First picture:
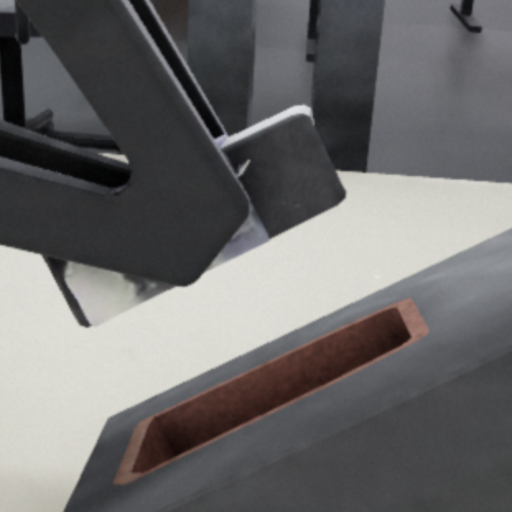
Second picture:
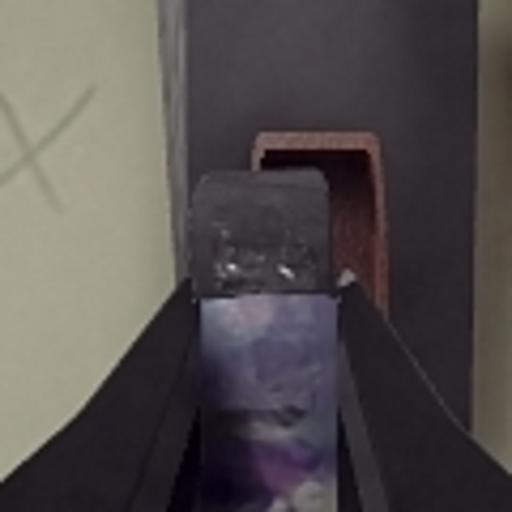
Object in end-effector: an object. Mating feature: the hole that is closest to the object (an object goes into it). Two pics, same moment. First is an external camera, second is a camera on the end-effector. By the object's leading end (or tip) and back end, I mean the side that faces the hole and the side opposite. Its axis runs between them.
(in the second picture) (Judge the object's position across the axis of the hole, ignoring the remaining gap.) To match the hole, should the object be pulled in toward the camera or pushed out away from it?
Pushed out
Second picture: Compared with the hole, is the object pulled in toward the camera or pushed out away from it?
Pulled in
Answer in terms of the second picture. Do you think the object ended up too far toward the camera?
Yes
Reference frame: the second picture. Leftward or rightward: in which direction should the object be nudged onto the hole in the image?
Rightward
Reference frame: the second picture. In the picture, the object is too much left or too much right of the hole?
Too much left
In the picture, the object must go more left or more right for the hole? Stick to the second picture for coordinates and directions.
More right
